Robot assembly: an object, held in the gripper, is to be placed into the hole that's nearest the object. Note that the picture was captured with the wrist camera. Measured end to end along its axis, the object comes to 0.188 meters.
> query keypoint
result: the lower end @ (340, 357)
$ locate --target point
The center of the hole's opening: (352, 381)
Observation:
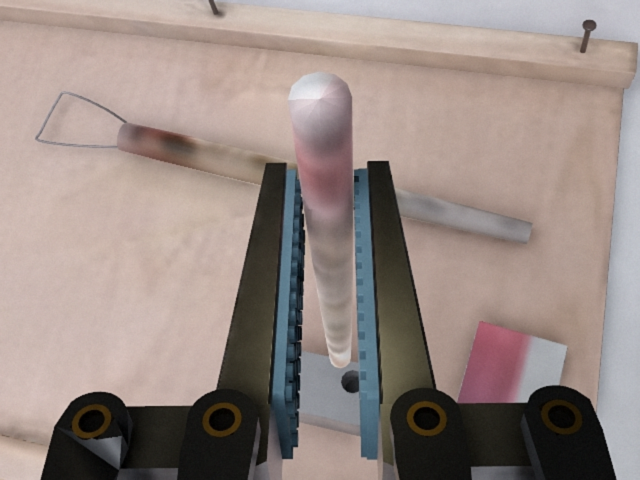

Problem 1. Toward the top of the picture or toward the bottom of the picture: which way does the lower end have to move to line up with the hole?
Down

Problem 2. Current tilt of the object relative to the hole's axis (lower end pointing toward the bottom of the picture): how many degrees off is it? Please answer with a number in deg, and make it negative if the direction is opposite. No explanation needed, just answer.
-1

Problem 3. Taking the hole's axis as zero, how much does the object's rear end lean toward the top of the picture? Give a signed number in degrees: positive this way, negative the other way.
-1

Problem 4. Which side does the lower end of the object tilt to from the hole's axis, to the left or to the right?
Left

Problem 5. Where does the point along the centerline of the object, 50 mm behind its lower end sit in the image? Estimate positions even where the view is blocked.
(337, 322)

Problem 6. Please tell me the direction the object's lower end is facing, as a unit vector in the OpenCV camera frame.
[0.04, 0.38, 0.92]

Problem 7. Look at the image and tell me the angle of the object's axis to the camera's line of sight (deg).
14 degrees

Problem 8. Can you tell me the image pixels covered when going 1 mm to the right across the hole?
2.2

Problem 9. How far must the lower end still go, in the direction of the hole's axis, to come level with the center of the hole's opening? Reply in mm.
Hard to tell when looking along the axis: about 25 to 59 mm. A side view would help.

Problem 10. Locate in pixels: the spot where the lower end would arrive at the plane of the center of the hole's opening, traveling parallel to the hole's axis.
(347, 377)

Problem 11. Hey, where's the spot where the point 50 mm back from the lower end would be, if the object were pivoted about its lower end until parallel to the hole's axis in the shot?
(326, 321)

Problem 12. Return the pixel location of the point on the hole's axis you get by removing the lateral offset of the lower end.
(346, 362)

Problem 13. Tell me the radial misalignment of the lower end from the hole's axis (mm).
3.2 mm
